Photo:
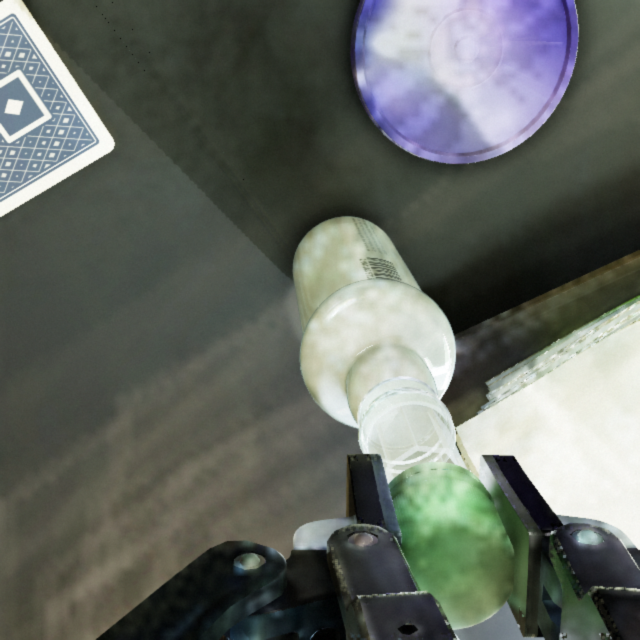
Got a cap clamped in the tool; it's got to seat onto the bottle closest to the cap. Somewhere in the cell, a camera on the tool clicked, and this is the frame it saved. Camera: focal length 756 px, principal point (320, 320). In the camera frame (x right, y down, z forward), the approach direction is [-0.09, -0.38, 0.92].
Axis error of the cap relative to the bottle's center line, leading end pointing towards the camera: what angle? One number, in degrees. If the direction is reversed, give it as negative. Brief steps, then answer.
Leading end at (433, 512)
20 mm back along its center line: (450, 569)
If it were straight, that would be at (456, 576)
The difference has a component of 8.7 px closer to the camera
At about 4.02 px/mm, that's 8.7 / 4.02 = 2.2 mm
Its back end leans asin(2.2 / 20) = 6° that way, so its leading end points farther from the camera
=> -6
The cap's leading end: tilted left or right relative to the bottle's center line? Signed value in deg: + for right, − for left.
2
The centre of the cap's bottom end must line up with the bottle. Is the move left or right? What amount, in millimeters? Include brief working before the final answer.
Leading end at (433, 512), bottle at (424, 482)
Gap along the axis ≈ 10.9 mm
Pushed straight on, it lands at (422, 483)
Its miss has a component of 1.5 px left
Scale that way ≈ 4.34 px/mm
Offset = 1.5 / 4.34 = 0.3 mm
=> 0.3 mm right
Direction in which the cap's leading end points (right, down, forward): [-0.02, -0.30, 0.95]
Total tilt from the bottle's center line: 6°
